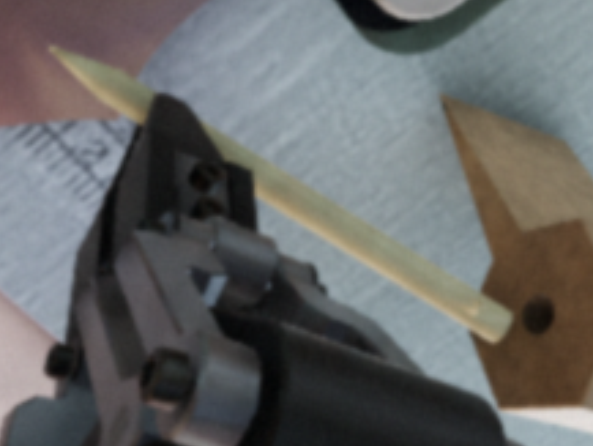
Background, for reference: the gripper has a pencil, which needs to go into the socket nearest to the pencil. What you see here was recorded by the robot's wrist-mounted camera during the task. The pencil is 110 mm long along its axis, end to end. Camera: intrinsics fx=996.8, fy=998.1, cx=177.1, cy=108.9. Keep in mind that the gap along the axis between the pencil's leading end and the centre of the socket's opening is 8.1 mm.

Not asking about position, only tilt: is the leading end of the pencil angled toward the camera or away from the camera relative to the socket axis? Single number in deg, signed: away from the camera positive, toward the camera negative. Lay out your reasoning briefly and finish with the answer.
If it were straight, the pencil would be seen about 48° from end-on
It's seen about 70° from end-on
Its tail end leans 70 - 48 = 22° away from the camera, so its leading end points toward the camera
=> -22
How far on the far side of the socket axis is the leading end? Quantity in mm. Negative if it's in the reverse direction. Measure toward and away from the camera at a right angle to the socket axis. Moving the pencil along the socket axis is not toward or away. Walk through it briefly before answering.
Leading end at [501, 327], socket at [538, 314]
Gap along the axis ≈ 8.1 mm
Pushed straight in, it lands at [530, 335]
Its miss has a component of 2.2 px away from the camera
Scale that way ≈ 3.54 px/mm
Offset = 2.2 / 3.54 = 0.6 mm
=> 0.6
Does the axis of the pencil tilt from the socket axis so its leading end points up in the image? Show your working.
Leading end at [501, 327]
50 mm back along its center line: [295, 199]
If it were straight, that would be at [298, 270]
The difference has a component of 69.1 px up in the image
At about 5.08 px/mm, that's 69.1 / 5.08 = 13.6 mm
Its tail end leans asin(13.6 / 50) = 16° that way, so its leading end points down in the image
=> no
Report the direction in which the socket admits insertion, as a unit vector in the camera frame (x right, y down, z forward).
[0.88, 0.29, 0.37]
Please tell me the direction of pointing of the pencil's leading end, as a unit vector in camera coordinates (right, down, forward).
[0.85, 0.53, -0.02]
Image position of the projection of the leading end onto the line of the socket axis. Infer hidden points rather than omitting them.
[508, 305]
